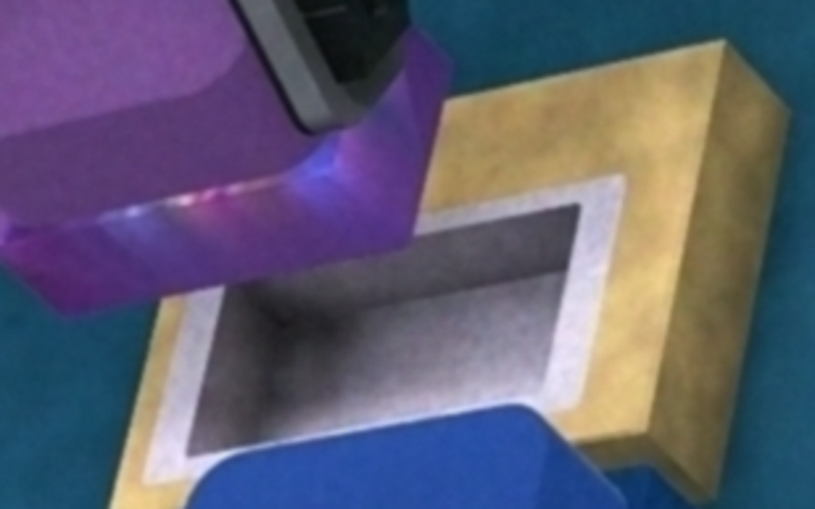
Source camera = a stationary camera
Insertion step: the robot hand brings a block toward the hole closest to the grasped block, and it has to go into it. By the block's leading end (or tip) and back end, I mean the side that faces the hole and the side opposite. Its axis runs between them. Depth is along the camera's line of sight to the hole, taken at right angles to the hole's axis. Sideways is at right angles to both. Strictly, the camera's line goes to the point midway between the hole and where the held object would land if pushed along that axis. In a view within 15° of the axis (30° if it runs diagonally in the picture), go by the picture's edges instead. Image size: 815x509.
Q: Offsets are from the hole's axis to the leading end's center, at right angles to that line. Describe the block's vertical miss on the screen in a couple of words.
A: Too far up
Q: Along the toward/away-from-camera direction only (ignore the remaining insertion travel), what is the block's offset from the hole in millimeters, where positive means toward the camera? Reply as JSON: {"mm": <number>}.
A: {"mm": -2}
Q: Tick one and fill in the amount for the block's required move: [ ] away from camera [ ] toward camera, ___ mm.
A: Toward camera, 2 mm
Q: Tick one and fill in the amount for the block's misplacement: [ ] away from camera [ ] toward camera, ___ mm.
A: Away from camera, 2 mm
